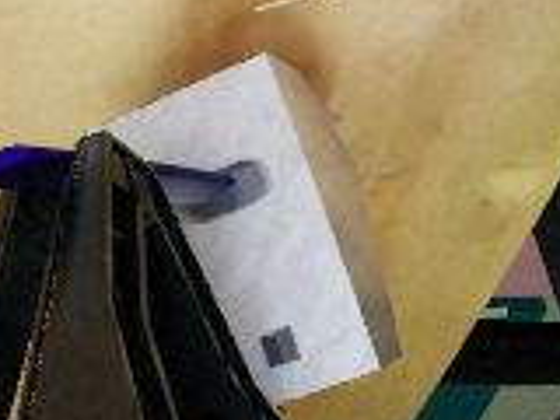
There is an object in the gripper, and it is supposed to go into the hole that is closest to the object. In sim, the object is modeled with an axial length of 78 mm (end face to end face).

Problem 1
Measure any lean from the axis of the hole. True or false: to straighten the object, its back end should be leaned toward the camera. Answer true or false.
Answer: true
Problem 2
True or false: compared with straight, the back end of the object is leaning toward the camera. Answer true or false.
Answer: false
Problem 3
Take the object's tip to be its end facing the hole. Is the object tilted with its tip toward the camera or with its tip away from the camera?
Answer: It's tilted 3° with its tip toward the camera.
